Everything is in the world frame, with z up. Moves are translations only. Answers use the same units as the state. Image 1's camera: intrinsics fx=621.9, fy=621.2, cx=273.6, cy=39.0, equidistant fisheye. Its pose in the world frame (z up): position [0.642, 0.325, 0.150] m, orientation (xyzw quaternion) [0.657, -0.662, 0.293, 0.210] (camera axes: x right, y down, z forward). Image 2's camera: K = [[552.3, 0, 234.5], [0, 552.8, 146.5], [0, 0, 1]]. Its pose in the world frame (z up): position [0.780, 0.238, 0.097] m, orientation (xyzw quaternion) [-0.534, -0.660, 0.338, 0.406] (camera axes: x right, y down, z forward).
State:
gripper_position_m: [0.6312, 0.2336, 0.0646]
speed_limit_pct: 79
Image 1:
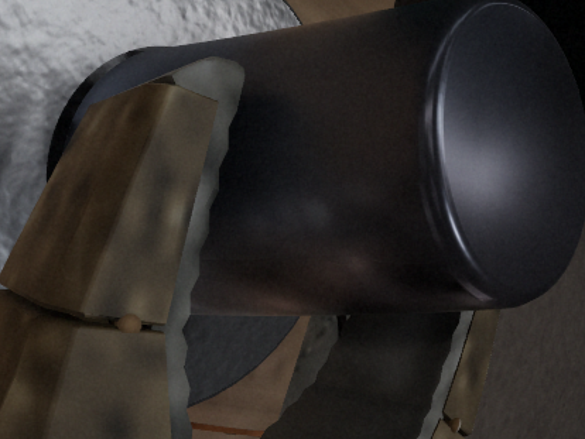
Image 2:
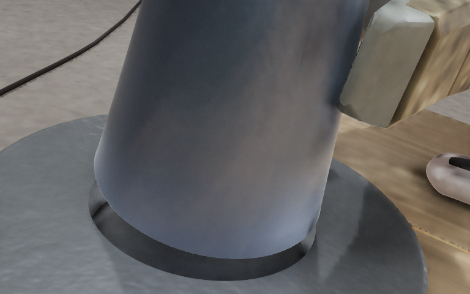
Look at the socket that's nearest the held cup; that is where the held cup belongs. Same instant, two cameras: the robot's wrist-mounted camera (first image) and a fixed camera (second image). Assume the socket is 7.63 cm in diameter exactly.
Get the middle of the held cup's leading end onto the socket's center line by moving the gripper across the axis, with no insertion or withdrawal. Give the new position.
[0.6315, 0.2334, 0.0646]
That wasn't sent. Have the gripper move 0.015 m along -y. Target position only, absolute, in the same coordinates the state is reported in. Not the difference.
[0.6312, 0.2186, 0.0646]
